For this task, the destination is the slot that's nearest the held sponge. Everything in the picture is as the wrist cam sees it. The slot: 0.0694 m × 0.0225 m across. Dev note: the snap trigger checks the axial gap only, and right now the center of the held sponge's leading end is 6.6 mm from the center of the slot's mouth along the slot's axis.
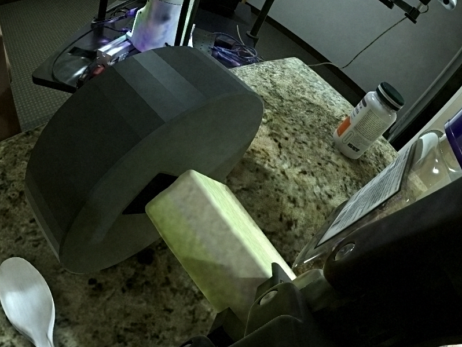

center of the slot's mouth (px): (174, 196)
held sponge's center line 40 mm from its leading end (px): (247, 265)
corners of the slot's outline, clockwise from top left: (159, 172), (208, 184), (183, 209), (119, 215)
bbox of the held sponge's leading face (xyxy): [140, 165, 225, 206]
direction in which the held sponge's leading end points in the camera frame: [-0.59, -0.77, 0.25]
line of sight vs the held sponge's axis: 77 degrees
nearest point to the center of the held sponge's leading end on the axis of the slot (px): (183, 206)
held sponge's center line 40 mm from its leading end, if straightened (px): (255, 258)
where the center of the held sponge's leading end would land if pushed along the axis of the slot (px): (183, 181)

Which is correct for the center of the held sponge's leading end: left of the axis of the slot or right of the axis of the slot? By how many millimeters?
right, 7.9 mm

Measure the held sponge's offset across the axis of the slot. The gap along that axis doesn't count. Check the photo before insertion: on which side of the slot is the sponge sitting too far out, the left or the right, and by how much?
The right, 7.9 mm

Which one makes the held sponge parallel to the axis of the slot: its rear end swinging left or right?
right

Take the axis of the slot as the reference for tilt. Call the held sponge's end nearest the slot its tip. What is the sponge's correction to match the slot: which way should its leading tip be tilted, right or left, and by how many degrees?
Left, 6 degrees

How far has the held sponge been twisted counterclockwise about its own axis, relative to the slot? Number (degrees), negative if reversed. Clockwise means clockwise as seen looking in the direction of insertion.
-2

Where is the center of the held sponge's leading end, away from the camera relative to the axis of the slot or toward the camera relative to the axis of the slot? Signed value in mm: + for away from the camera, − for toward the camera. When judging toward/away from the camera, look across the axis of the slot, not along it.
-7.6

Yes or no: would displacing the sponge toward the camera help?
No

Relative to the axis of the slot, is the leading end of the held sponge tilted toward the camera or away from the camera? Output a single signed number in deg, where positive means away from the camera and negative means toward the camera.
-1

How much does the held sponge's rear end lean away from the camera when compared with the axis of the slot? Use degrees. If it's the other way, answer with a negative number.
+1
